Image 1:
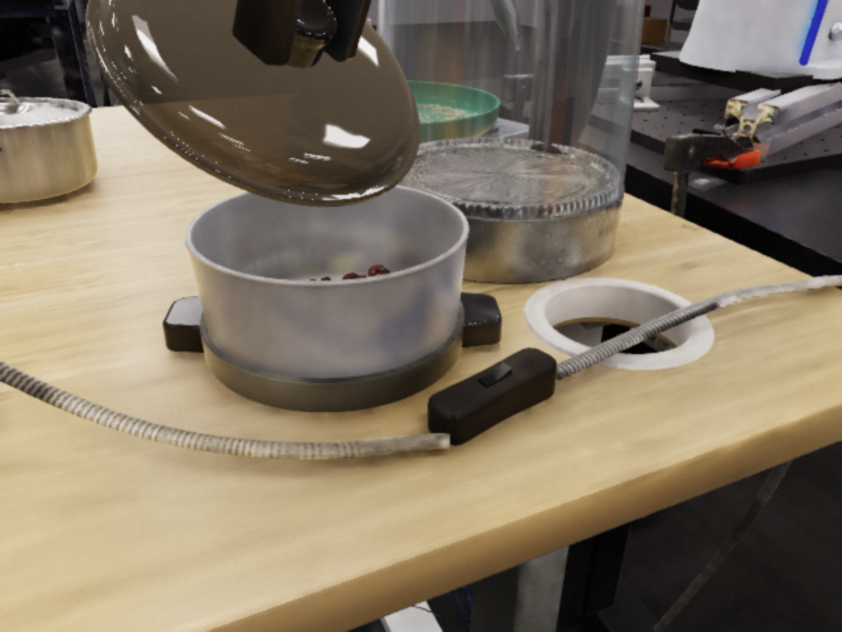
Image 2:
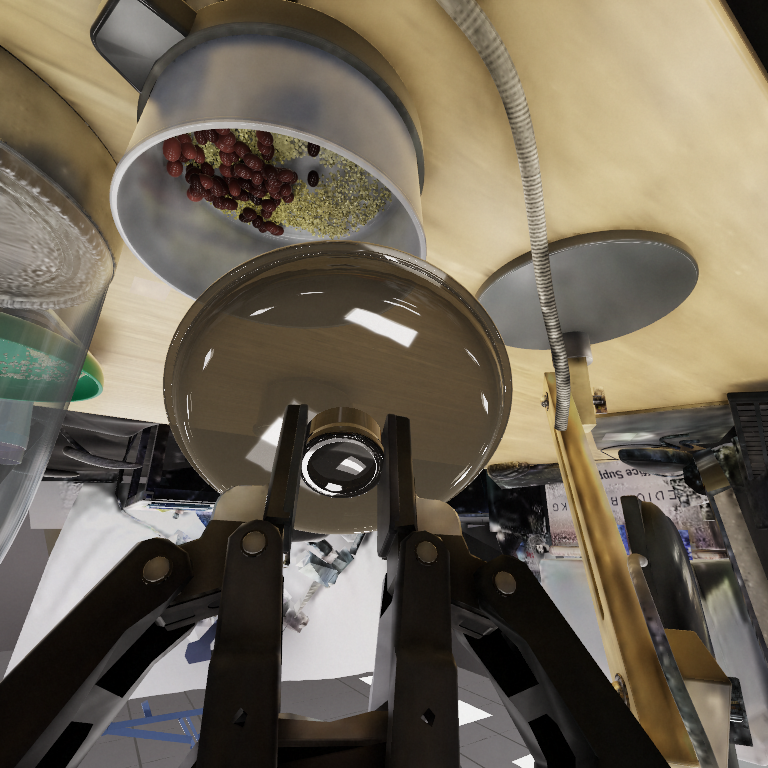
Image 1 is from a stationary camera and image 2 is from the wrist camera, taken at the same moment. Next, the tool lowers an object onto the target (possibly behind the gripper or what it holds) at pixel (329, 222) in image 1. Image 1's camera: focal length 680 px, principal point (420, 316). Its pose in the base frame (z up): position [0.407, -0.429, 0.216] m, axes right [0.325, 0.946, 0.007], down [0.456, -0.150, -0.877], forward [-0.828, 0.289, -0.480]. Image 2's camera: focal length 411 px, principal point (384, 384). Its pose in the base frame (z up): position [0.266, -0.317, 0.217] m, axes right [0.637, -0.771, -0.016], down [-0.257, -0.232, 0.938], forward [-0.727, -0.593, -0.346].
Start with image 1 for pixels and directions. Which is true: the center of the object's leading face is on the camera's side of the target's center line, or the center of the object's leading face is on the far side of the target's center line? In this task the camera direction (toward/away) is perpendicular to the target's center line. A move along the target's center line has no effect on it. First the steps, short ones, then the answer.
Image 1: leading end at (271, 71), target at (329, 222)
Image 2: leading end at (343, 413), target at (280, 260)
Let g be the gap along the axis, d the offset away from image 1's camera, and s the offset to the right in image 1
s ≈ -18.4 mm
In image 1 it looks 54.7 mm out along the axis: 0.94 g + 0.35 d + 0.01 s = 54.7
In image 2 it looks 28.5 mm across the axis (right is positive): -0.52 d - 0.85 s = 28.5
Solving: g = 67.6 mm, d = -24.7 mm
Answer: camera's side

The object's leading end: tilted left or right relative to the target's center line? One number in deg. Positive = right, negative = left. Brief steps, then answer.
Leading end at (271, 71)
10 mm back along its center line: (281, 50)
If it were straight, that would be at (268, 42)
The difference has a component of 12.1 px right
At about 2.89 px/mm, that's 12.1 / 2.89 = 4.2 mm
Its back end leans asin(4.2 / 10) = 25° that way, so its leading end points left
Answer: -25

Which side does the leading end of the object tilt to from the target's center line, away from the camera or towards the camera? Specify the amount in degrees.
away, 31 degrees

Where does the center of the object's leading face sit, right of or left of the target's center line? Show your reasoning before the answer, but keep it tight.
Leading end at (271, 71), target at (329, 222)
Gap along the axis ≈ 68.0 mm
Pushed straight on, it lands at (287, 246)
Its miss has a component of 43.5 px left
Scale that way ≈ 2.37 px/mm
Offset = 43.5 / 2.37 = 18.4 mm
Answer: left

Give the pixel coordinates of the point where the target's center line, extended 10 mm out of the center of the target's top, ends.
(328, 200)

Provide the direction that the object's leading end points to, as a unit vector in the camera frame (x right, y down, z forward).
[-0.50, 0.49, 0.72]

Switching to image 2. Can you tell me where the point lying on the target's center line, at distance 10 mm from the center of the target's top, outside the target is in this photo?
(278, 280)

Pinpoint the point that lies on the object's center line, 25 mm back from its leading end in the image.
(342, 459)

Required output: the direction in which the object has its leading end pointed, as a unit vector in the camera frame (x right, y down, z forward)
[-0.07, -0.51, 0.86]

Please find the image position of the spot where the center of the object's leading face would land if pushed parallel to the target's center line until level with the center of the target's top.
(352, 257)

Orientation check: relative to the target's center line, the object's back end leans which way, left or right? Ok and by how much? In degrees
left, 3 degrees

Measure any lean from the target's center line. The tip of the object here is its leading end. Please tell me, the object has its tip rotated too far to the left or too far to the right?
Too far to the right.
